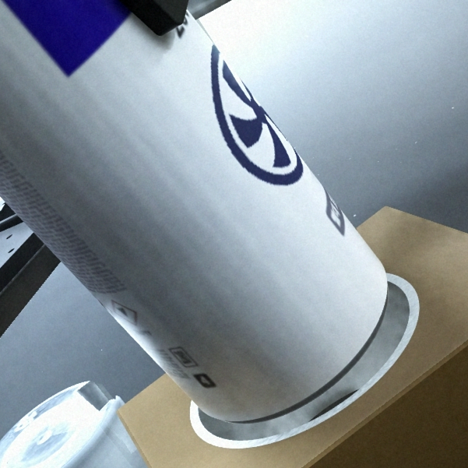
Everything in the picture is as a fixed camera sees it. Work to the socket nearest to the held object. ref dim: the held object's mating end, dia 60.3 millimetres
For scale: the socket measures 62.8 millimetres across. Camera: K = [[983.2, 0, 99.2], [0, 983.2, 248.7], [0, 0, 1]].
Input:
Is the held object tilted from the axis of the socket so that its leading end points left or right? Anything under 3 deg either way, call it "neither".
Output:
Right
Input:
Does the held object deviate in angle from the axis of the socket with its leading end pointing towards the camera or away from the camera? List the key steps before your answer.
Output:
Leading end at [289, 336]
50 mm back along its center line: [175, 202]
If it were straight, that would be at [185, 185]
The difference has a component of 6.1 px towards the camera
At about 1.14 px/mm, that's 6.1 / 1.14 = 5.4 mm
Its top leans asin(5.4 / 50) = 6° that way, so its leading end points away from the camera
Final answer: Away
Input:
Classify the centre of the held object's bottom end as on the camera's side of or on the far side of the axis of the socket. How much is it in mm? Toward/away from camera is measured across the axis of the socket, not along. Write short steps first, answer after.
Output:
Leading end at [289, 336], socket at [298, 354]
Gap along the axis ≈ 5.6 mm
Pushed straight in, it lands at [300, 351]
Its miss has a component of 1.5 px away from the camera
Scale that way ≈ 1.79 px/mm
Offset = 1.5 / 1.79 = 0.8 mm
Final answer: 0.8 mm to the far side
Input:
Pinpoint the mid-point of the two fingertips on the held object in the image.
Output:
[28, 83]
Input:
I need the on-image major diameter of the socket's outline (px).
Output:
241
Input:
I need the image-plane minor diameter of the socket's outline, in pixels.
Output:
114
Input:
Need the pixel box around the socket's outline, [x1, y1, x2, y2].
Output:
[198, 278, 409, 440]
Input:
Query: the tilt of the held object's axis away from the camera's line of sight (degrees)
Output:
57
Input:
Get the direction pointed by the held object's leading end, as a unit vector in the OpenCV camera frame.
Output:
[0.63, 0.69, 0.37]
